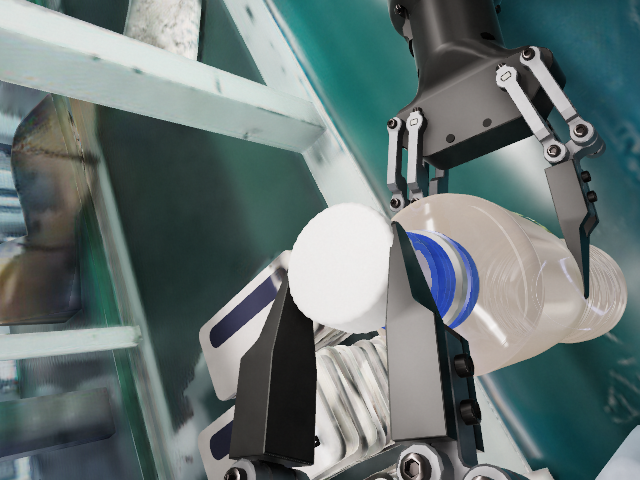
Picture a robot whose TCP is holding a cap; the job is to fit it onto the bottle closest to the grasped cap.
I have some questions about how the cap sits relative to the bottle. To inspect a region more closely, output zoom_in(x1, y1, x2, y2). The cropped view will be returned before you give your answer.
zoom_in(330, 190, 520, 380)
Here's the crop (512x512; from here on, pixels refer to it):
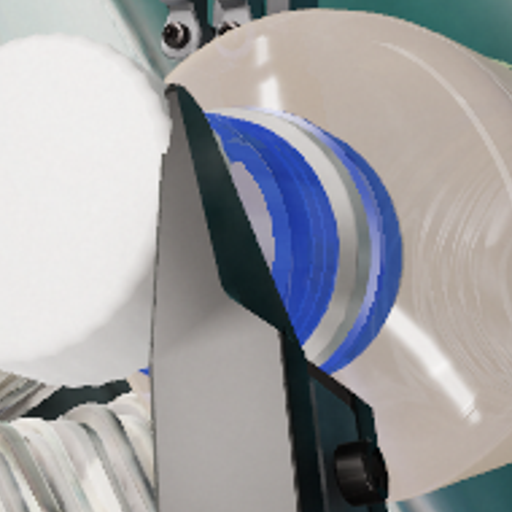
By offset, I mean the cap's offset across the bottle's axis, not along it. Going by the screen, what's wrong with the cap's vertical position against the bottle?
It's high
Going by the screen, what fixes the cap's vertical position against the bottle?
Bring it lower
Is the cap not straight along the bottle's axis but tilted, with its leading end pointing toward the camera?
No
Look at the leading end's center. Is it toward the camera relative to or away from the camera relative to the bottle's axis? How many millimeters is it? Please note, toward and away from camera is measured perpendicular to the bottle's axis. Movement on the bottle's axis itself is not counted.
Away, 7.1 mm
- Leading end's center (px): [88, 226]
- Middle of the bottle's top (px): [169, 247]
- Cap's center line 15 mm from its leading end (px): [16, 190]
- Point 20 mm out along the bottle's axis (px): [64, 242]
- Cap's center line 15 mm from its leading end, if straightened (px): [6, 221]
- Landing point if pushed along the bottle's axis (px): [117, 228]
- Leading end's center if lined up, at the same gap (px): [140, 245]
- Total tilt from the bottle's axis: 13 degrees
